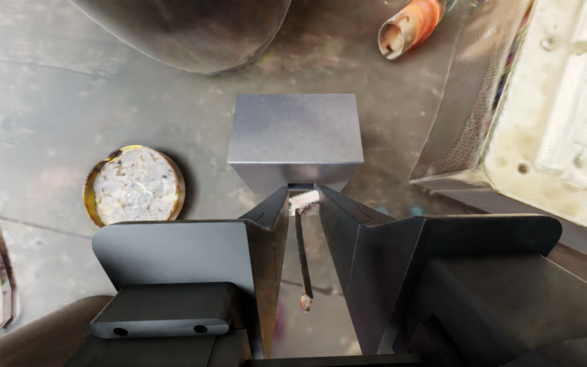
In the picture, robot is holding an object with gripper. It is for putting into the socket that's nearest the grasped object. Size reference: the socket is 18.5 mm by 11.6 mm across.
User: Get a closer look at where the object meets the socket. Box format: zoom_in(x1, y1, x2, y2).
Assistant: zoom_in(180, 140, 380, 340)
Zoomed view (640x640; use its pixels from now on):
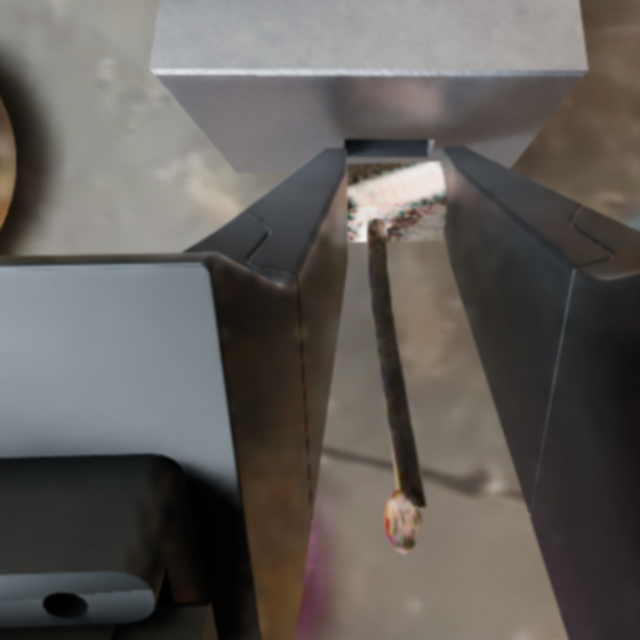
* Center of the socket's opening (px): (387, 148)
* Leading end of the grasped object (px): (394, 181)
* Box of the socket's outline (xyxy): [340, 139, 435, 157]
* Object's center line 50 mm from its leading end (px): (402, 474)
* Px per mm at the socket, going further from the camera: 1.5
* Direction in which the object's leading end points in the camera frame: [0.02, -0.70, 0.72]
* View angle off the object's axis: 49 degrees
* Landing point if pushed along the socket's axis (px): (394, 138)
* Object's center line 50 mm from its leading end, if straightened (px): (396, 480)
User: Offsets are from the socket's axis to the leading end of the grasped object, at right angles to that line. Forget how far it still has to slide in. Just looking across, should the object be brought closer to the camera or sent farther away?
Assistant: farther away
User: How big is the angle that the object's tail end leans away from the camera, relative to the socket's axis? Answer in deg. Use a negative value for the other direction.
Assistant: -26
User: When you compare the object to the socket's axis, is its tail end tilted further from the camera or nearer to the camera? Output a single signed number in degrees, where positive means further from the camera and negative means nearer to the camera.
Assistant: -26
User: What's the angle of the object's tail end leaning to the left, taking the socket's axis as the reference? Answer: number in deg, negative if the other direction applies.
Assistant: -1
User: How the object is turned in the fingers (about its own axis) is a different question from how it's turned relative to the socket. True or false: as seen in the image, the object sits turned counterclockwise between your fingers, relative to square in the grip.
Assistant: True
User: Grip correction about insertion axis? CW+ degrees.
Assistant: +3°
